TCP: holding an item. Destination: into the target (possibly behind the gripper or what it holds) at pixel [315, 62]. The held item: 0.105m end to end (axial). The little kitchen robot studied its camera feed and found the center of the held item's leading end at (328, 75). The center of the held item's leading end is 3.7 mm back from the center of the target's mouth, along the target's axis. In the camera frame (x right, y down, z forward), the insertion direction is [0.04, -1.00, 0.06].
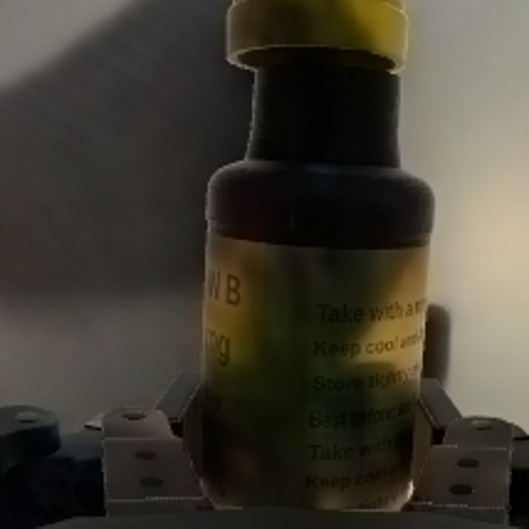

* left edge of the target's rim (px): (235, 60)
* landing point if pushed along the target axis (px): (329, 59)
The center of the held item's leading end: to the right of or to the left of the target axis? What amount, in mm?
3.0 mm right
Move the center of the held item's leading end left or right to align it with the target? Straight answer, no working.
left
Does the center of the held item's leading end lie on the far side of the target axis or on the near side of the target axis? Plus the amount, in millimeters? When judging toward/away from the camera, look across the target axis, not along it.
Unclear from this view: somewhere between 9.0 mm to the near side and 5.0 mm to the far side. I'd look again from closer, or from another side.
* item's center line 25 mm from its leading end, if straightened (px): (323, 190)
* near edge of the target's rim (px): (315, 46)
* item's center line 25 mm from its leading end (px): (322, 190)
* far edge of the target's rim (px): (316, 76)
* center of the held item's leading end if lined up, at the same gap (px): (315, 78)
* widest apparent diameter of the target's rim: 159 px
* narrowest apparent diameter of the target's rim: 29 px
